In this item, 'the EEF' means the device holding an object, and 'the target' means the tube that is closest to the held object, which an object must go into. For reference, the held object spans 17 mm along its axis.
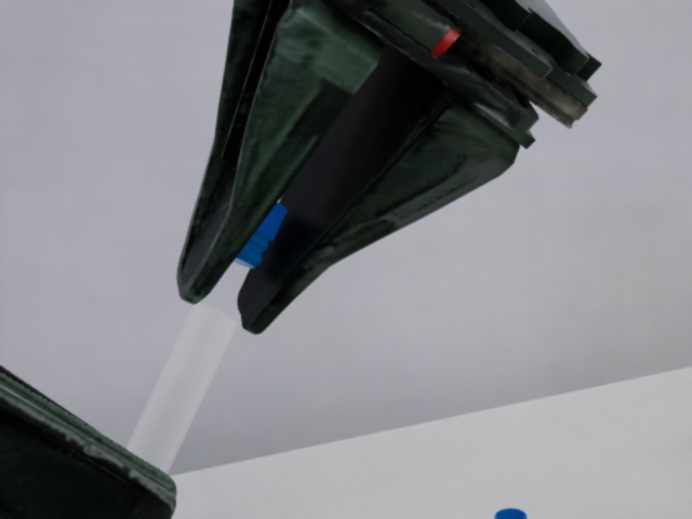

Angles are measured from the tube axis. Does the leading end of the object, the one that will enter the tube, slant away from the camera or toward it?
toward
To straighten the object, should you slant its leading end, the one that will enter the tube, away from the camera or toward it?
away
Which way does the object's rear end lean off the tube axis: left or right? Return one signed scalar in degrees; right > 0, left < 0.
-2
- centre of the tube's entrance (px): [217, 310]
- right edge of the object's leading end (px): [257, 269]
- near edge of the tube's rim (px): [217, 310]
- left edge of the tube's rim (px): [196, 300]
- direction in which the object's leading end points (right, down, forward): [-0.38, 0.91, -0.18]
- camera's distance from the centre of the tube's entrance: 27.1 cm
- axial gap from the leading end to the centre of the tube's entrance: 13.4 mm
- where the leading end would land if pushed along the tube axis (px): [214, 309]
